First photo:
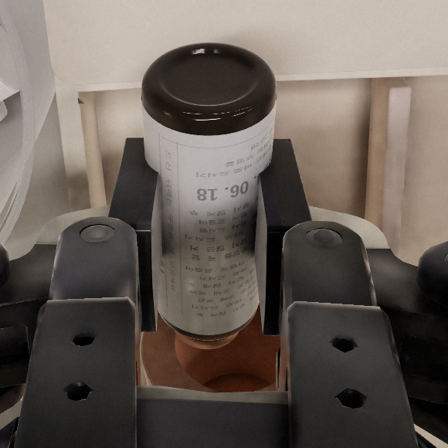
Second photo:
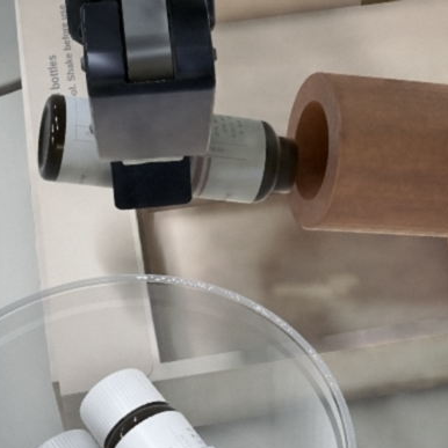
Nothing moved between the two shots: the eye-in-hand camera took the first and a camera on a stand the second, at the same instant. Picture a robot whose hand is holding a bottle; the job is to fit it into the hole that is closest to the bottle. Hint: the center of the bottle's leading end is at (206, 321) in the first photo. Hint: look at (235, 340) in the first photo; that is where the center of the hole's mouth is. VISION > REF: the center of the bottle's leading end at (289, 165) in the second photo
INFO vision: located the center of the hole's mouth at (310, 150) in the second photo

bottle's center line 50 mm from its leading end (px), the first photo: (208, 161)
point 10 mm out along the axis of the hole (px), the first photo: (234, 315)
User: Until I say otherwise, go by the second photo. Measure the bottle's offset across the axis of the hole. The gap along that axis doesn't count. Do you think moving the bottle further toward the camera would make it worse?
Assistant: Yes
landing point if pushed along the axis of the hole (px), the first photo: (208, 340)
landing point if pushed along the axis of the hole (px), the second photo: (314, 167)
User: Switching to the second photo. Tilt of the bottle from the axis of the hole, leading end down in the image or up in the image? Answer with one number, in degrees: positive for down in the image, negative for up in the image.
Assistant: 3
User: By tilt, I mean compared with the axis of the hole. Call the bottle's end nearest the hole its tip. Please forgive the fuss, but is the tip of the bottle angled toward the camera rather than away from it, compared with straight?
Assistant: Yes
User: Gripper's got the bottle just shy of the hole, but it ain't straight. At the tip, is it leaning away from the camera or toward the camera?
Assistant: Toward
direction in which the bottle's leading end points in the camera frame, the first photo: [0.06, 0.72, 0.69]
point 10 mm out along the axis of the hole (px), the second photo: (278, 148)
